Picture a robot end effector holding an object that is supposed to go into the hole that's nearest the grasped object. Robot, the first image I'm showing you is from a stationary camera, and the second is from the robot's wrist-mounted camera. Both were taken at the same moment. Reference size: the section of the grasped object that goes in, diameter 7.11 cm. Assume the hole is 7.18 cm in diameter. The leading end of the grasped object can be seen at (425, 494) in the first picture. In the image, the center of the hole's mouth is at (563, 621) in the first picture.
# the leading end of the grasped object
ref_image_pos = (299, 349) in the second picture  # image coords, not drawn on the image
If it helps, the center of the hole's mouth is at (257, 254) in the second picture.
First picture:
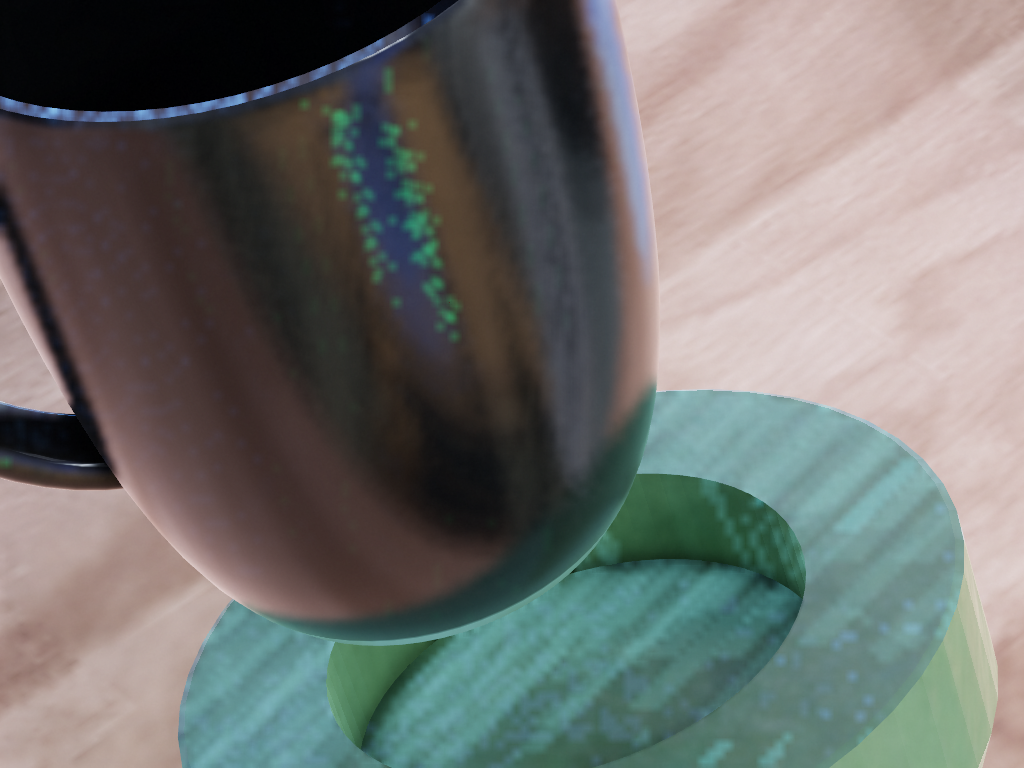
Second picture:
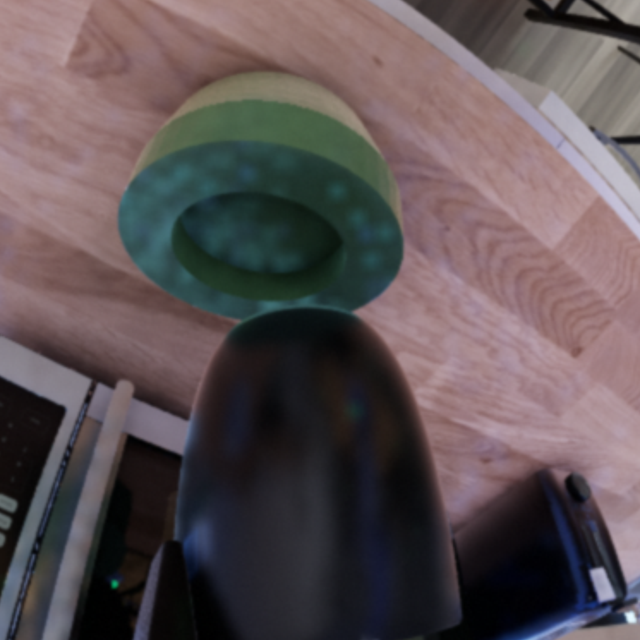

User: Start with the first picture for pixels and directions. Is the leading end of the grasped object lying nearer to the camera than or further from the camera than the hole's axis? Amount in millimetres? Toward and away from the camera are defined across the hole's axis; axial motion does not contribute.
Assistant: Nearer, 17 mm
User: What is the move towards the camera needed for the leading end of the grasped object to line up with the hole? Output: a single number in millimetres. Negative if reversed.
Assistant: -17
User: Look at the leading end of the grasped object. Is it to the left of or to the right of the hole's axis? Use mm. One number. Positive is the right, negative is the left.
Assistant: -12
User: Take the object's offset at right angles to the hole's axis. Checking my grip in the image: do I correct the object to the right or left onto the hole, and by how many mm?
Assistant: Right, 12 mm
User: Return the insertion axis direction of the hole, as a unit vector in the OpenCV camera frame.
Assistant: [0.27, 0.82, 0.51]
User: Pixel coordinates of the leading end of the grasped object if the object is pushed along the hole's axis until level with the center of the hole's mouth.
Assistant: (503, 714)
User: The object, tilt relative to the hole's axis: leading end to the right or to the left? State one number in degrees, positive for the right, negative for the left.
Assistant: -0.7
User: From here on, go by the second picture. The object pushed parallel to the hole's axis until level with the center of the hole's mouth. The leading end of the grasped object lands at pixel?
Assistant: (307, 264)
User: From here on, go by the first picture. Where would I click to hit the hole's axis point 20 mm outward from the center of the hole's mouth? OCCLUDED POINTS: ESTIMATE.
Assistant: (526, 511)
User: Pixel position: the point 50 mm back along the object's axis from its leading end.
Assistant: (331, 216)
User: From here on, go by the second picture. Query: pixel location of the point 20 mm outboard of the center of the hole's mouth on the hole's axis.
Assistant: (250, 295)
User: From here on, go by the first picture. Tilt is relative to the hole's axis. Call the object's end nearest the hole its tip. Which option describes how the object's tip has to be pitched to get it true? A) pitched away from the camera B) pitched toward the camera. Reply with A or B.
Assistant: B
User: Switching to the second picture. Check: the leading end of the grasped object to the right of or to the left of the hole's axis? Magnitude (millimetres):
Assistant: Right, 21 mm
